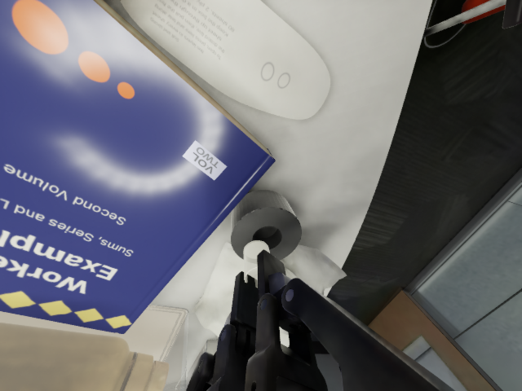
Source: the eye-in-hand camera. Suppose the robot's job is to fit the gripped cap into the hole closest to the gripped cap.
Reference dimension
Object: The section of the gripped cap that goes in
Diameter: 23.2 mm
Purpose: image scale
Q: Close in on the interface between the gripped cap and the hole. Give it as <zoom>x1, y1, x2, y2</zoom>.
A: <zoom>210, 210, 310, 310</zoom>
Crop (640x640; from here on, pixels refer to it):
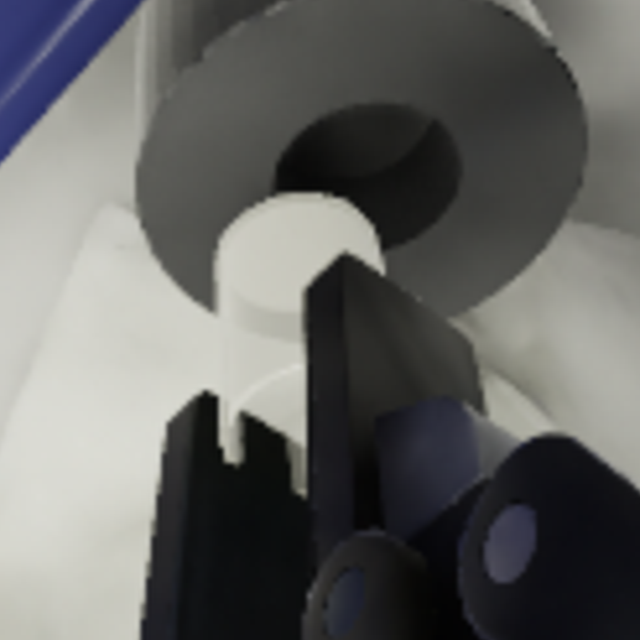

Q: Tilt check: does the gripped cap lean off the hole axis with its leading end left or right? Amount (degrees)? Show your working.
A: Leading end at (296, 252)
10 mm back along its center line: (304, 307)
If it were straight, that would be at (305, 306)
The difference has a component of 1.7 px left
At about 7.57 px/mm, that's 1.7 / 7.57 = 0.2 mm
Its back end leans asin(0.2 / 10) = 1° that way, so its leading end points right
So: 1° right

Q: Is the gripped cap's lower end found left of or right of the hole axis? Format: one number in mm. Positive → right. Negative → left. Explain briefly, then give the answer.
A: Leading end at (296, 252), hole at (368, 181)
Gap along the axis ≈ 7.4 mm
Pushed straight in, it lands at (290, 215)
Its miss has a component of 82.6 px left
Scale that way ≈ 6.85 px/mm
Offset = 82.6 / 6.85 = 12.1 mm
So: -12.1

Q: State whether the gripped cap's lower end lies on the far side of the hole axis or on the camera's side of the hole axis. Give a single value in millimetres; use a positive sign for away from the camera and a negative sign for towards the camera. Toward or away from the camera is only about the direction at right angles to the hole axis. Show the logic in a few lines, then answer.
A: Leading end at (296, 252), hole at (368, 181)
Gap along the axis ≈ 7.4 mm
Pushed straight in, it lands at (290, 215)
Its miss has a component of 16.5 px away from the camera
Scale that way ≈ 5.26 px/mm
Offset = 16.5 / 5.26 = 3.1 mm
So: 3.1

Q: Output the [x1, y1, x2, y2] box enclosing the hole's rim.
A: [273, 102, 461, 254]

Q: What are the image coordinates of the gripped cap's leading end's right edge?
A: (375, 235)

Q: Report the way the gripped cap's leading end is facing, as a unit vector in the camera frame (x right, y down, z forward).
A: [-0.12, -0.45, 0.89]

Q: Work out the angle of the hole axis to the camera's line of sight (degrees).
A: 41

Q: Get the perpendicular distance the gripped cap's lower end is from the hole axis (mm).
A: 12.5

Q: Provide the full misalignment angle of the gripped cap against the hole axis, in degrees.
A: 1
